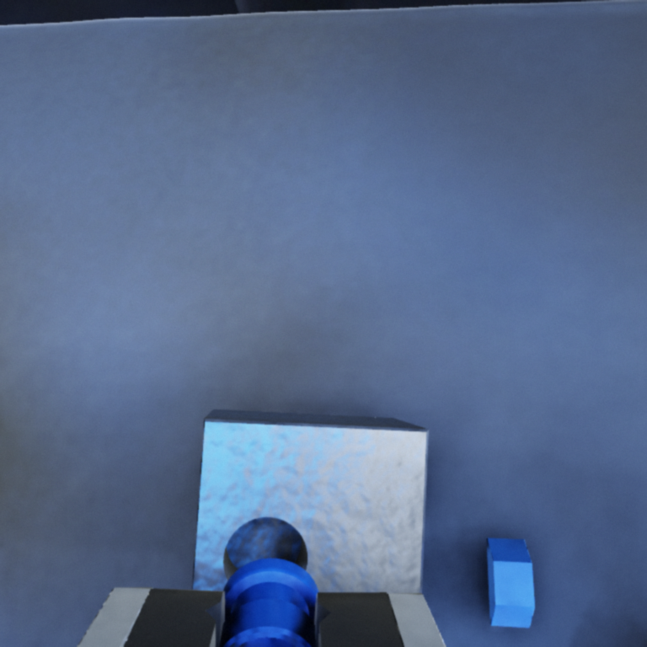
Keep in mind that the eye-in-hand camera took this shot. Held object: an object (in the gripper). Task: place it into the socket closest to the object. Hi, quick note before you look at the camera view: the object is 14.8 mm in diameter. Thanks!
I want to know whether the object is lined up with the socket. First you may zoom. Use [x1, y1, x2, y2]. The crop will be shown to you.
[150, 397, 400, 647]
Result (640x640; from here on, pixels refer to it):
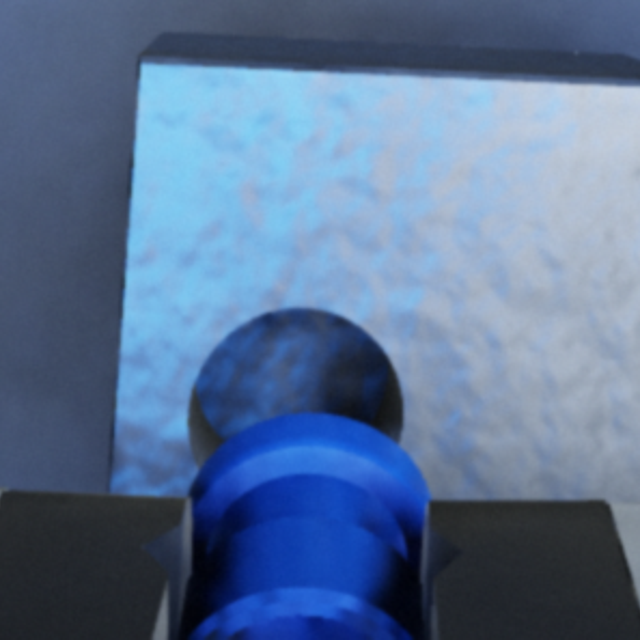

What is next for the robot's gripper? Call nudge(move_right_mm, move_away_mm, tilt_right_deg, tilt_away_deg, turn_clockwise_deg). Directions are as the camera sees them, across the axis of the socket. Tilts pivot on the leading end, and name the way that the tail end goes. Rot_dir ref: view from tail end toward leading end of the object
nudge(-0.3, 1.6, 5, -15, 0)
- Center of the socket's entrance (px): x=296, y=416
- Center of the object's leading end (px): x=309, y=520
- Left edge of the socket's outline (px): x=187, y=431
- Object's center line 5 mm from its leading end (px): x=305, y=576
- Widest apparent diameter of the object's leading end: 251 px
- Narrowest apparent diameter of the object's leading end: 221 px
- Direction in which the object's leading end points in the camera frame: [-0.04, -0.18, 0.98]
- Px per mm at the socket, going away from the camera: 13.6
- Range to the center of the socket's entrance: 12.7 cm
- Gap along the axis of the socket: 25.6 mm
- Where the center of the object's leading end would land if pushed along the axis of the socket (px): x=298, y=395
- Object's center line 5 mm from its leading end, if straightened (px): x=312, y=553
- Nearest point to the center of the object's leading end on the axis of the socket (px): x=307, y=548
